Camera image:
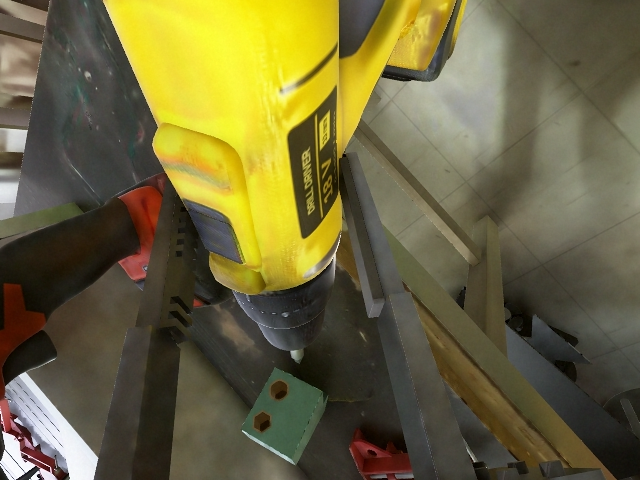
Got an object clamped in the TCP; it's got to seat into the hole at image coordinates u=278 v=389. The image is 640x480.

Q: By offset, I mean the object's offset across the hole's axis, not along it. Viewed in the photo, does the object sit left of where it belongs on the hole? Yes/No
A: No
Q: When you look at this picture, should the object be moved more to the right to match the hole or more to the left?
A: left
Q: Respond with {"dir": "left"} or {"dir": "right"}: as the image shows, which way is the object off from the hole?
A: {"dir": "right"}
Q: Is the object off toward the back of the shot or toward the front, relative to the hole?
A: Toward the back
